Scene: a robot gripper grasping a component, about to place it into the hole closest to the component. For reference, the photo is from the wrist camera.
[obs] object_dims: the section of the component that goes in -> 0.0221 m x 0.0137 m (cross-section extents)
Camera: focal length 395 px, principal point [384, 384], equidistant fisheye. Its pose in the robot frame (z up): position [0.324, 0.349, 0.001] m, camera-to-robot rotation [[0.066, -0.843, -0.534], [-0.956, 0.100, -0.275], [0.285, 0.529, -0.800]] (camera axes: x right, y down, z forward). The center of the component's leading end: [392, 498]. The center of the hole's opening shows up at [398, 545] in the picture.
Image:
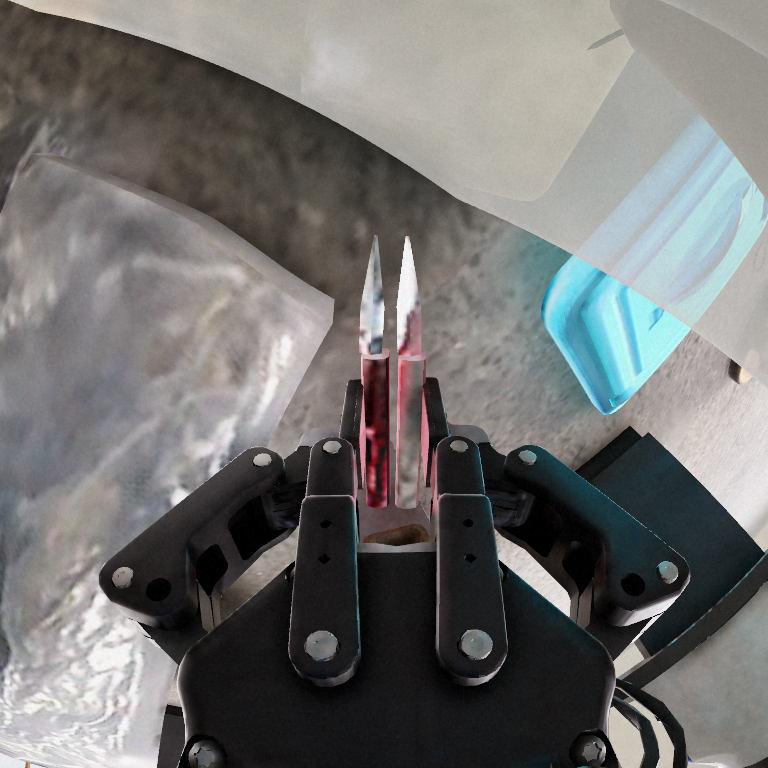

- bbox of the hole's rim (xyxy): [370, 528, 426, 564]
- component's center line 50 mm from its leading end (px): [394, 389]
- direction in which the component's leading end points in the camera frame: [0.00, 0.93, 0.37]
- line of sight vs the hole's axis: 32.9°
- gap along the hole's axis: 15.6 mm
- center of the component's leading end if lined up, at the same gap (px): [398, 525]
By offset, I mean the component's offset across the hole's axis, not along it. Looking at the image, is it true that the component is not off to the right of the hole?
Yes
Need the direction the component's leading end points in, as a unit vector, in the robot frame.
[-0.98, -0.01, 0.20]
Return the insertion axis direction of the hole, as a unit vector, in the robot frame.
[-1.00, -0.08, 0.00]
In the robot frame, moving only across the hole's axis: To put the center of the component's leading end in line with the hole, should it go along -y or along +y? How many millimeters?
+y, 1.9 mm
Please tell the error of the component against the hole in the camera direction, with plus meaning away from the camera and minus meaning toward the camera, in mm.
+14.0 mm
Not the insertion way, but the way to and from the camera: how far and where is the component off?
14.0 mm too far from the camera
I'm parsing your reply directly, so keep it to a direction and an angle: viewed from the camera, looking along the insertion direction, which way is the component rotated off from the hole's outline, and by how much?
clockwise 18.3°
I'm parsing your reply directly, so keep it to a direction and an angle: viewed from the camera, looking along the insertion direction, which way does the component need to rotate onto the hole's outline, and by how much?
counterclockwise 18.3°
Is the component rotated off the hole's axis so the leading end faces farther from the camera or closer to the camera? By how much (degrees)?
closer, 12.0°
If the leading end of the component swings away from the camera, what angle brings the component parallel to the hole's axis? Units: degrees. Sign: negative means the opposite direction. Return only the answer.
12.0
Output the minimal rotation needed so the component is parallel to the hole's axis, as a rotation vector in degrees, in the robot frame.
[1, -11, 4]
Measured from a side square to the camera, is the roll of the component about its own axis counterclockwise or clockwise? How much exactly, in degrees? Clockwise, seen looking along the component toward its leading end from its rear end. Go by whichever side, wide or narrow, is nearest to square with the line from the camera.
clockwise, 0.2°
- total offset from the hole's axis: 14.3 mm
